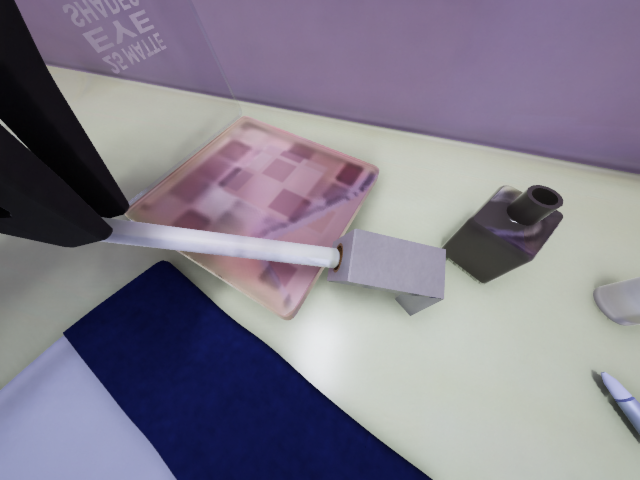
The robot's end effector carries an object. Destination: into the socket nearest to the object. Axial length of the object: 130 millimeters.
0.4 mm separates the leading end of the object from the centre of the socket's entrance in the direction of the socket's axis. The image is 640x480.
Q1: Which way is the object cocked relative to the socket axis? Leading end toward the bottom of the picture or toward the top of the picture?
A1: up
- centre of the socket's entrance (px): [337, 257]
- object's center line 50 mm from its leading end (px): [189, 240]
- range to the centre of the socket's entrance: 8.1 cm
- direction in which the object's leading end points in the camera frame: [0.97, 0.13, 0.19]
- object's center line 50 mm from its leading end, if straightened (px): [192, 229]
